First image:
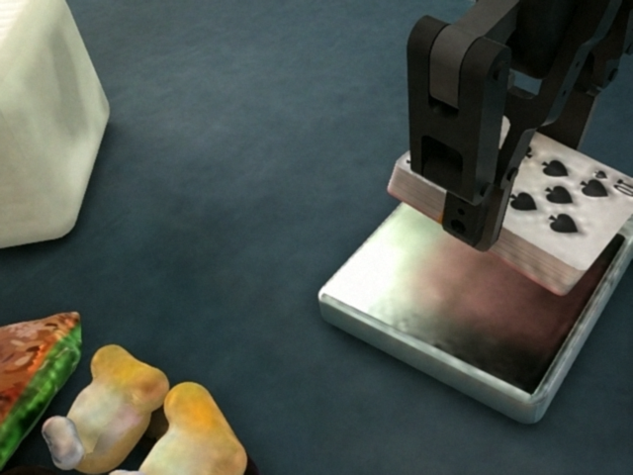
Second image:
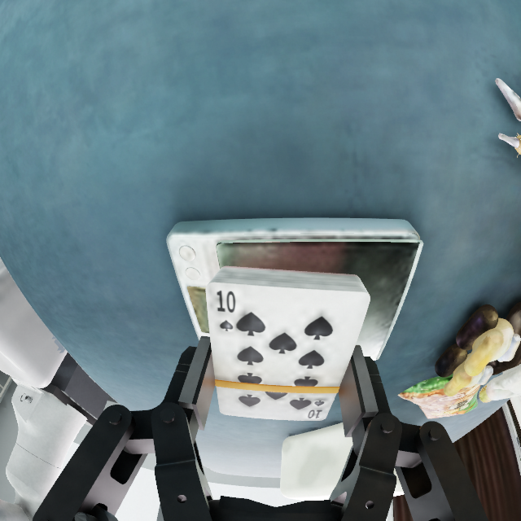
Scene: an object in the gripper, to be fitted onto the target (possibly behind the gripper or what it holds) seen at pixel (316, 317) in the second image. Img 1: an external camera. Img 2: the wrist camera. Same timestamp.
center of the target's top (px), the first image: (472, 265)
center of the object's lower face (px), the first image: (505, 202)
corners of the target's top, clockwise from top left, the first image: (433, 171), (626, 235), (529, 399), (318, 294)
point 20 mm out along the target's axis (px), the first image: (474, 232)
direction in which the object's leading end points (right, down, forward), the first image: [0.01, 0.65, 0.76]
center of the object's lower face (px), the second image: (282, 348)
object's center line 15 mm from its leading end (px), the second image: (281, 372)
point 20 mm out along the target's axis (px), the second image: (319, 346)
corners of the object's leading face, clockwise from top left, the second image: (216, 264), (363, 274), (324, 399), (225, 392)
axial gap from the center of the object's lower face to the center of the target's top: 24 mm
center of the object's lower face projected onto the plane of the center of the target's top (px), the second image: (282, 312)
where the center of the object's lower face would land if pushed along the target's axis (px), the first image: (501, 242)
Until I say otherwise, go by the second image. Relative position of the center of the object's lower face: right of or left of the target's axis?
left
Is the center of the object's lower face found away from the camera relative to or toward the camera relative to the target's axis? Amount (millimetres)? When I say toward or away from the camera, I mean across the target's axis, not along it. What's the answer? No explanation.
toward, 6 mm
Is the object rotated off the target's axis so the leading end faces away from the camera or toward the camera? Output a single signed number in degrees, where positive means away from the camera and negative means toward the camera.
9.3
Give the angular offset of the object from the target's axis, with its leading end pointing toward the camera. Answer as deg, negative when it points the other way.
-9.3
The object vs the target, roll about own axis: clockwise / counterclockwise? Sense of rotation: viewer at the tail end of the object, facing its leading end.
clockwise
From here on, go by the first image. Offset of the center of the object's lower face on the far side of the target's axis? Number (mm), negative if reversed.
15
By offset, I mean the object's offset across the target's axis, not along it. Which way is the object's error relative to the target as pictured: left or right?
Right
